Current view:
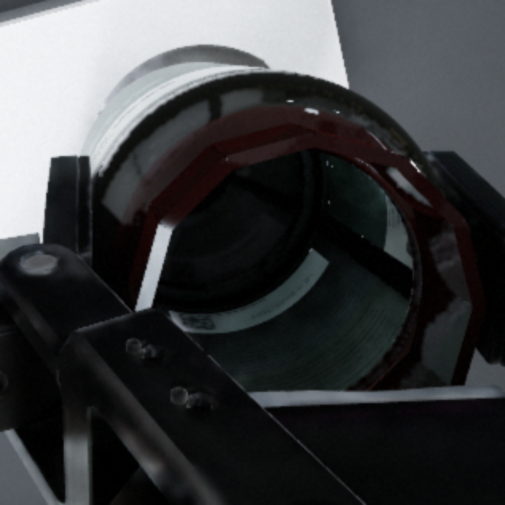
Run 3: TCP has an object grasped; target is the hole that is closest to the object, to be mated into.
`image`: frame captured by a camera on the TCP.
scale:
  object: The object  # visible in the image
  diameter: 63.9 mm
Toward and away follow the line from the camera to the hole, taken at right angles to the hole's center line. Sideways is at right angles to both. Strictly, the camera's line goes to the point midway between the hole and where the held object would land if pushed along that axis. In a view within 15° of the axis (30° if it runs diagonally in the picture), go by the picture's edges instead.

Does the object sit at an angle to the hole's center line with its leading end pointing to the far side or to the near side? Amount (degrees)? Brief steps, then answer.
If it were straight, the object would be seen about 20° from end-on
It's seen about 12° from end-on
Its back end leans 20 - 12 = 8° to the near side, so its leading end points to the far side
So: 8° to the far side
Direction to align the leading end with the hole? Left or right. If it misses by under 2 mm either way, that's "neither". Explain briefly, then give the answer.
Leading end at (196, 182), hole at (202, 157)
Gap along the axis ≈ 17.6 mm
Pushed straight in, it lands at (187, 163)
Its miss has a component of 16.2 px left
Scale that way ≈ 3.53 px/mm
Offset = 16.2 / 3.53 = 4.6 mm
So: right
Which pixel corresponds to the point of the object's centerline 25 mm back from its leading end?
(211, 198)
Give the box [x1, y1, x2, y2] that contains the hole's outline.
[88, 44, 314, 264]
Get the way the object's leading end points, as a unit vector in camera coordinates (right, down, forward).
[-0.05, -0.06, 1.00]
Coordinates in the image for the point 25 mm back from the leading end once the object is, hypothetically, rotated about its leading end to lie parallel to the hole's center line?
(212, 214)
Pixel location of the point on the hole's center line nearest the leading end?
(212, 175)
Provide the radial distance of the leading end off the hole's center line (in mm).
4.6
